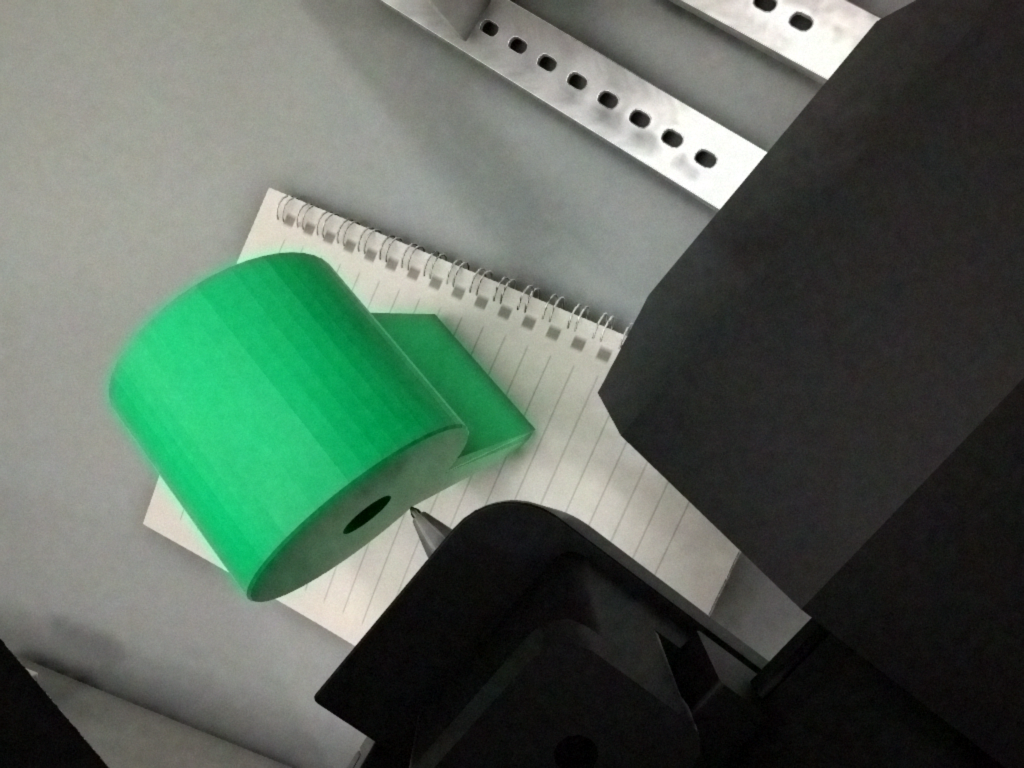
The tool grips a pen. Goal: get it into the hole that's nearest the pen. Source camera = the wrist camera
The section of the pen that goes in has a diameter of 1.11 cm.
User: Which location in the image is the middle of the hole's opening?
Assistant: [367, 514]

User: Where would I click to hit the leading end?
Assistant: [410, 507]

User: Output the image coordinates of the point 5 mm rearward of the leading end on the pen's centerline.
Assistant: [425, 524]

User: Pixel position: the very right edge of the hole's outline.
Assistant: [390, 496]

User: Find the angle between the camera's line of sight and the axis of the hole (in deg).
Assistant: 78°

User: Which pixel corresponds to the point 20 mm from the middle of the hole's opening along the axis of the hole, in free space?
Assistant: [426, 590]

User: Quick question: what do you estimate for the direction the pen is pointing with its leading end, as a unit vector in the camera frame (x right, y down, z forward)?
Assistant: [-0.65, -0.62, 0.44]

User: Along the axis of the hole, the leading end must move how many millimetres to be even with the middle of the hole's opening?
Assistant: 4.7 mm

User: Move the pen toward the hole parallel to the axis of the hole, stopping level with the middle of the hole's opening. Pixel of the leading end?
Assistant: [397, 490]

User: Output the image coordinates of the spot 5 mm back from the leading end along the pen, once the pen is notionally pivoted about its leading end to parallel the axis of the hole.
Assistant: [425, 525]

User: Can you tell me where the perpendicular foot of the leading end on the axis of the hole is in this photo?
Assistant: [380, 532]

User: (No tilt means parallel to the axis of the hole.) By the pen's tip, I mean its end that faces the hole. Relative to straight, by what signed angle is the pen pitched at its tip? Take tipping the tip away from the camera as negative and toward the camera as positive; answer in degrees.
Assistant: -15°

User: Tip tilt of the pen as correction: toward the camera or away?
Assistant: As correction, the tip should be tilted 15° toward the camera.
